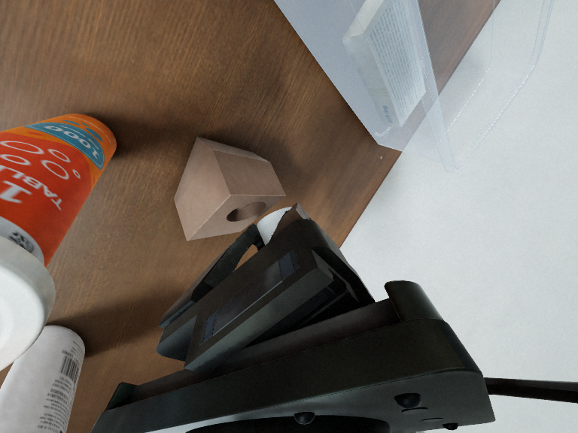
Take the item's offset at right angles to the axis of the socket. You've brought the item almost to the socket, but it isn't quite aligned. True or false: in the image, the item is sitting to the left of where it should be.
False
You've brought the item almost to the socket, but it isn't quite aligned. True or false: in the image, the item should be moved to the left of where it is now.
True
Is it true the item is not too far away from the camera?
Yes
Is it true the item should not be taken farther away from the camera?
No
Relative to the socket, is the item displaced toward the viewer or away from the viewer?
Toward the viewer
